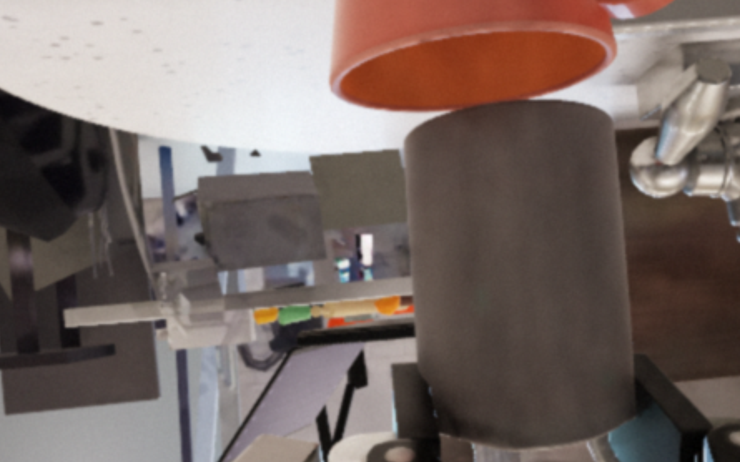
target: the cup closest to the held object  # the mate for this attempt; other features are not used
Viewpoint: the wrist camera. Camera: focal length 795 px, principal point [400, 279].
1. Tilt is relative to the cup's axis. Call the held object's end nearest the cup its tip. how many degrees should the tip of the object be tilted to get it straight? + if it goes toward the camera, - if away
+6°
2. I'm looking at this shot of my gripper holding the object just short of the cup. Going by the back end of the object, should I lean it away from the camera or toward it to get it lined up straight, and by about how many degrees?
Away from the camera, 6°
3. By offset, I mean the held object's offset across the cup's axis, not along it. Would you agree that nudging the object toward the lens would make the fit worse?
No
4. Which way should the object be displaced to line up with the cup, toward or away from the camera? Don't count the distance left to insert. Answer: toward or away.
toward
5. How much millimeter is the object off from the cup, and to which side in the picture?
6.0 mm to the right
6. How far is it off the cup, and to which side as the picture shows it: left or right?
6.0 mm to the right
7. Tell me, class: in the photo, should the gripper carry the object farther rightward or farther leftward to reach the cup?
It should carry it farther leftward.
